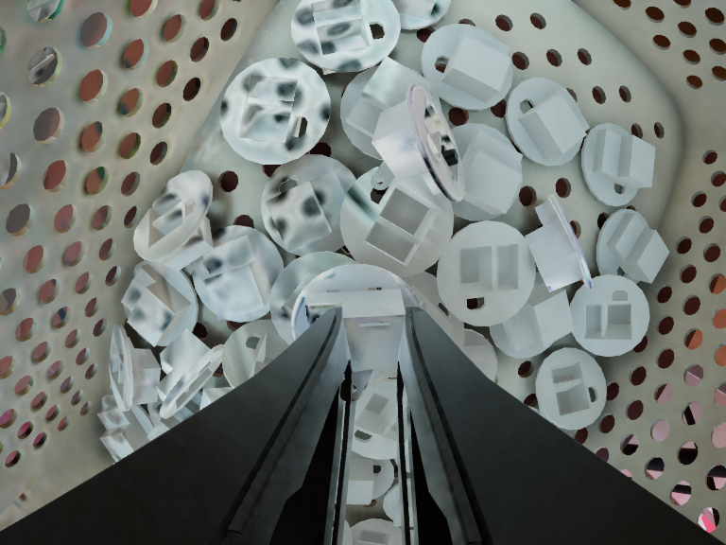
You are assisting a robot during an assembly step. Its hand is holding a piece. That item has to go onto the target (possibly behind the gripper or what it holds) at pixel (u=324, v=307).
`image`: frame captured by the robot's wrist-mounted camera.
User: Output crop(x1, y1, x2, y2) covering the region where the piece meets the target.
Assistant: crop(230, 150, 520, 440)
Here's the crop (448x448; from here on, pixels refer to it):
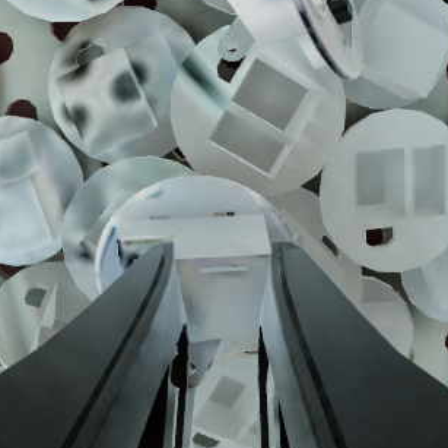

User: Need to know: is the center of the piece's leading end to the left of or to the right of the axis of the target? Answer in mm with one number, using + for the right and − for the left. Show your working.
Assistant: Leading end at [196, 267], target at [146, 243]
Gap along the axis ≈ 14.2 mm
Pushed straight on, it lands at [195, 243]
Its miss has a component of 49.1 px to the right
Scale that way ≈ 5.19 px/mm
Offset = 49.1 / 5.19 = 9.5 mm
Answer: 9.5

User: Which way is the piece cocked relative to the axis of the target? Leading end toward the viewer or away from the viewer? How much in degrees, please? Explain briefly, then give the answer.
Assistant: If it were straight, the piece would be seen about 19° from end-on
It's seen about 29° from end-on
Its rear end leans 29 - 19 = 10° away from the viewer, so its leading end points toward the viewer
Answer: 10 deg toward

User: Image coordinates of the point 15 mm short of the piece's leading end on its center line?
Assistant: [197, 316]

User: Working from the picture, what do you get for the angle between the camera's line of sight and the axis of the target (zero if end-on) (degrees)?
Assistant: 17

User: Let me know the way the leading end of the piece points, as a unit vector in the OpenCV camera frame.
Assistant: [-0.03, -0.35, 0.94]

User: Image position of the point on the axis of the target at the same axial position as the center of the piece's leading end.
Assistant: [140, 267]

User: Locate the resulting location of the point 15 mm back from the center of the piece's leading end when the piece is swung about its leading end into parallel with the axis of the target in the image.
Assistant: [198, 301]
